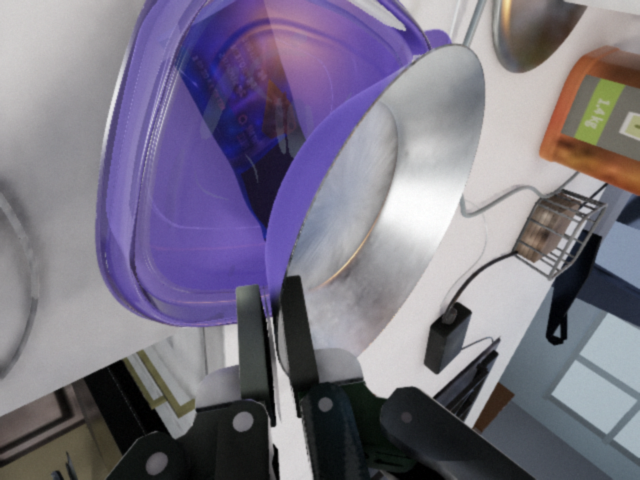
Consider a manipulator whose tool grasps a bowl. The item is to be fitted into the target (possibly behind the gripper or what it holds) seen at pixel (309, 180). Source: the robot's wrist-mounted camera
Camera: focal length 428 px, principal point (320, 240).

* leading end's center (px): (339, 202)
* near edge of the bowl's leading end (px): (285, 165)
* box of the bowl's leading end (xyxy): [262, 93, 398, 295]
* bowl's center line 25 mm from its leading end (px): (390, 227)
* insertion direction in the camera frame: [-0.66, -0.49, 0.57]
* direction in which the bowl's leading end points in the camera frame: [-0.77, -0.44, 0.46]
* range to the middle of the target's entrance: 20.0 cm
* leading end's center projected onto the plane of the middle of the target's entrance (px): (299, 176)

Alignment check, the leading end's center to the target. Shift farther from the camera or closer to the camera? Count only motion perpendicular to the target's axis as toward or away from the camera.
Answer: farther

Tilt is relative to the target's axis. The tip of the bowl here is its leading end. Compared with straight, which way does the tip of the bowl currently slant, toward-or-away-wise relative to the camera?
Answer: Toward the camera

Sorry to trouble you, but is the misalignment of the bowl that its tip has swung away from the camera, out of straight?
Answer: No
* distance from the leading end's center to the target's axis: 7.4 mm
